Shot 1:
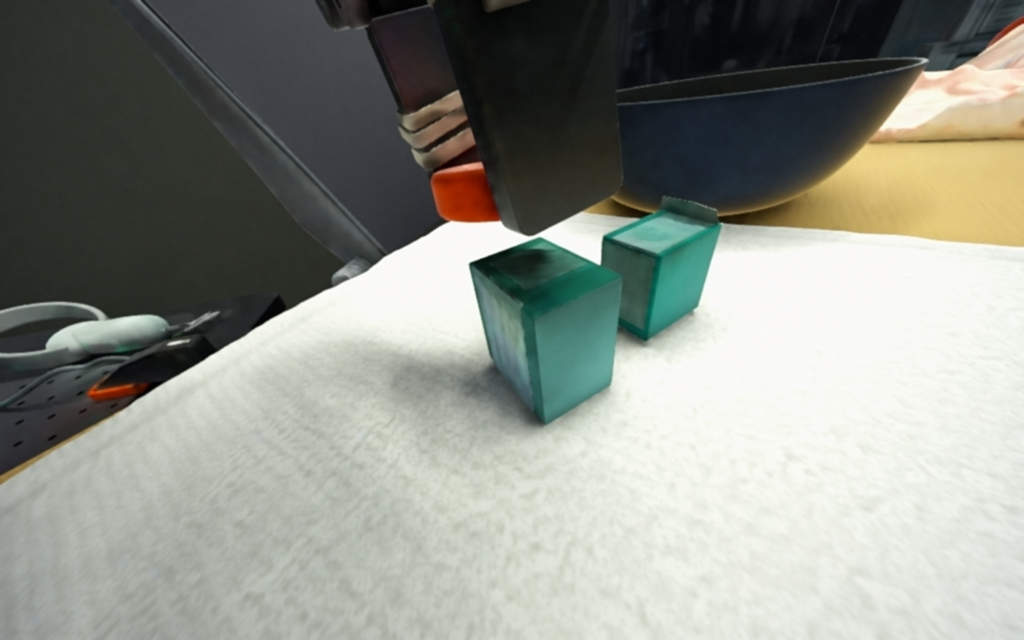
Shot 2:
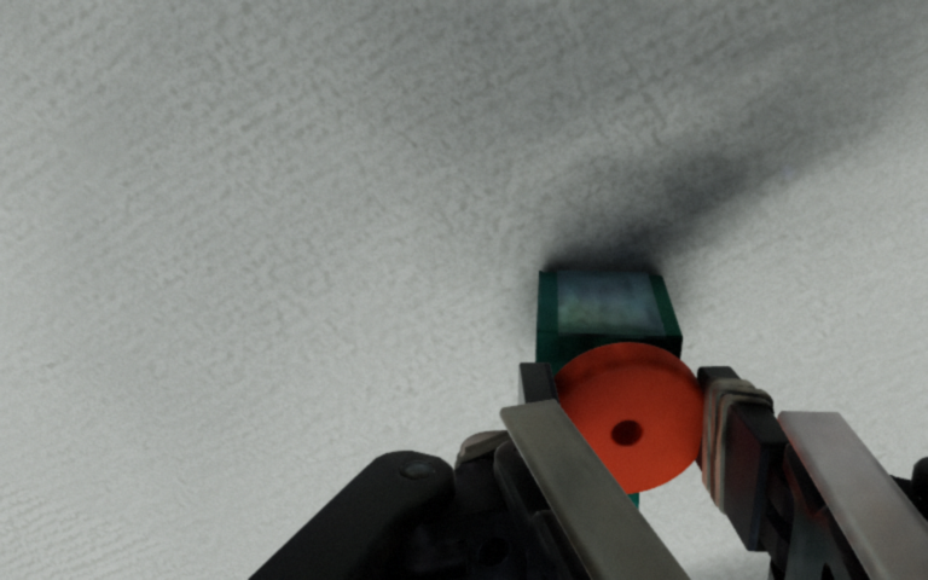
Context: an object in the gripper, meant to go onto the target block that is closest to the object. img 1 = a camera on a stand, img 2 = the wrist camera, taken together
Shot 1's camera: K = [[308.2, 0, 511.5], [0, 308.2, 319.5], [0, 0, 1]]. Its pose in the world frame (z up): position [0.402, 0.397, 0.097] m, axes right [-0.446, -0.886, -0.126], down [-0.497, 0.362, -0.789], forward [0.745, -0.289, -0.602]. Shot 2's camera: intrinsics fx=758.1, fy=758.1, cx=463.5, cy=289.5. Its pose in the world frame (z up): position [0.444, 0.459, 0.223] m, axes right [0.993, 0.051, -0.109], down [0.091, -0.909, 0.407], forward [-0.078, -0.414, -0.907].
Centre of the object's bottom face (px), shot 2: (619, 408)

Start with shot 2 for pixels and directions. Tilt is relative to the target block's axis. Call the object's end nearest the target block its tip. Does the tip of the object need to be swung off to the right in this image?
Yes.
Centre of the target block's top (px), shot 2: (606, 380)
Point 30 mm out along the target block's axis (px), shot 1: (524, 133)
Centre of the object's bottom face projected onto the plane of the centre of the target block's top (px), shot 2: (614, 372)
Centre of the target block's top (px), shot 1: (536, 265)
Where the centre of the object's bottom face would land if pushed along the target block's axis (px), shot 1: (524, 266)
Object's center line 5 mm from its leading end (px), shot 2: (623, 421)
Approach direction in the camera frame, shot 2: [0.11, -0.41, 0.91]

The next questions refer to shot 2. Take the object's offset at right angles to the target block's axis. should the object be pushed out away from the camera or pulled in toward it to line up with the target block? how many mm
pushed out away from the camera, 2.2 mm

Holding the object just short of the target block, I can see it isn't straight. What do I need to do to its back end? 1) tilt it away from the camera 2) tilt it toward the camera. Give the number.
2

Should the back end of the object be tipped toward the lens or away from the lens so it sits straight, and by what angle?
Toward the lens, 4°

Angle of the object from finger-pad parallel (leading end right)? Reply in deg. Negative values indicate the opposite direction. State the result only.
-1

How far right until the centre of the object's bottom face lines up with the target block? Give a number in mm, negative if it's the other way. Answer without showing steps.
-2.1
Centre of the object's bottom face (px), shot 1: (517, 204)

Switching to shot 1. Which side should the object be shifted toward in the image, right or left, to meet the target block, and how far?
Right, 3.0 mm
